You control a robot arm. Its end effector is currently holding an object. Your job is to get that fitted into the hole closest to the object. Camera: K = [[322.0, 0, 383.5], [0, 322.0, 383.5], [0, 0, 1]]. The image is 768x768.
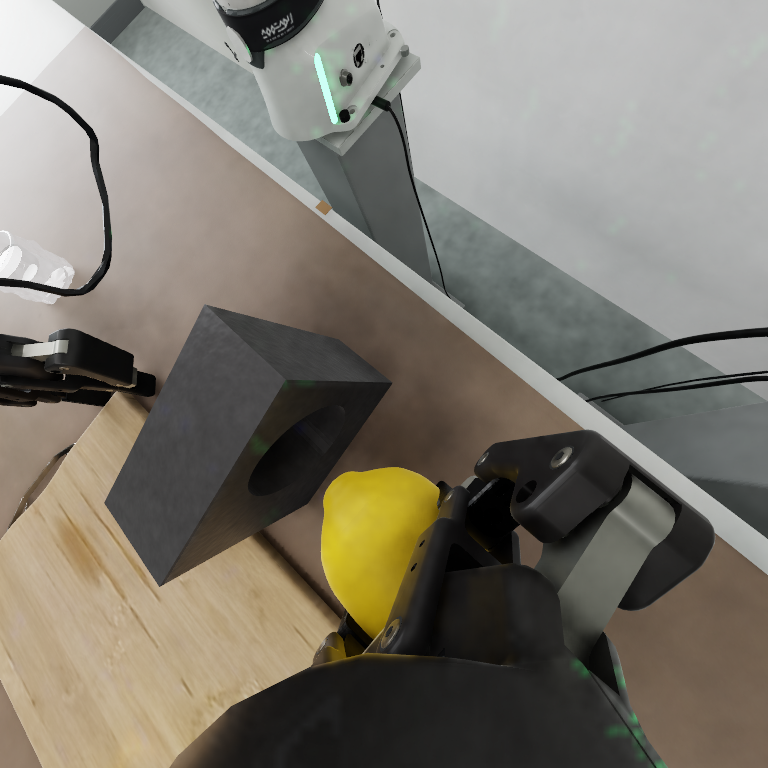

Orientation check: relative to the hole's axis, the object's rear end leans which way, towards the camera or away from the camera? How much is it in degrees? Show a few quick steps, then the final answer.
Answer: If it were straight, the object would be seen about 77° from end-on
It's seen about 87° from end-on
Its rear end leans 87 - 77 = 10° away from the camera, so its leading end points towards the camera
=> away, 10 degrees
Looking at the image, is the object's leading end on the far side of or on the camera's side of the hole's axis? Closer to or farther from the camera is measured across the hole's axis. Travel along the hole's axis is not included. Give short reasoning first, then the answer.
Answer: Leading end at (332, 481), hole at (302, 451)
Gap along the axis ≈ 30.4 mm
Pushed straight in, it lands at (290, 438)
Its miss has a component of 17.2 px towards the camera
Scale that way ≈ 0.71 px/mm
Offset = 17.2 / 0.71 = 24.2 mm
=> camera's side
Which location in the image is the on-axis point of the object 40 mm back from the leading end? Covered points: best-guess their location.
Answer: (395, 545)
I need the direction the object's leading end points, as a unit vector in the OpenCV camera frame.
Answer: [-0.72, -0.67, 0.15]
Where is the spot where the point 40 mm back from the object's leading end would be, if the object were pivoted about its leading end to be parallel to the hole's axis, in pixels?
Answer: (397, 546)
